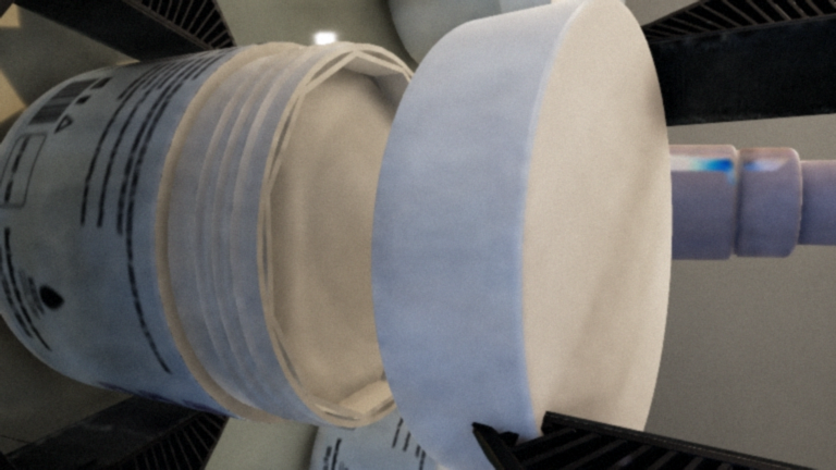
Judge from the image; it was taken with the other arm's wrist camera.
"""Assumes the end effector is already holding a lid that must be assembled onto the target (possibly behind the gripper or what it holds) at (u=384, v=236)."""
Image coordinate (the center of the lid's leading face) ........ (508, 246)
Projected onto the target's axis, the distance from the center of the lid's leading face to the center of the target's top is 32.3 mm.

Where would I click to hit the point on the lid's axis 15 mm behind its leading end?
(570, 249)
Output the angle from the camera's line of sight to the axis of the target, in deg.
60
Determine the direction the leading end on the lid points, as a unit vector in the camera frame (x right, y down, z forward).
[-0.82, -0.03, 0.57]
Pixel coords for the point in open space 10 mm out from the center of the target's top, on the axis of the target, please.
(419, 237)
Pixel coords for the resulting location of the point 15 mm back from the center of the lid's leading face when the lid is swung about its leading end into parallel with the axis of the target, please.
(573, 248)
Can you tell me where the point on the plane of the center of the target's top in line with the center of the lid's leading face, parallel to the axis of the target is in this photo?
(387, 241)
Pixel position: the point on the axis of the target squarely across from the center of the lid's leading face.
(506, 240)
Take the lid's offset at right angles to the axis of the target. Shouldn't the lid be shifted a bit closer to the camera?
Yes
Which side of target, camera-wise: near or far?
Far.
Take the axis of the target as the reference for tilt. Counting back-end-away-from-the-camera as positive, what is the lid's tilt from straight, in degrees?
-8 degrees
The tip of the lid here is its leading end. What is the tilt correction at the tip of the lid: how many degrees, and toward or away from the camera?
8° toward the camera
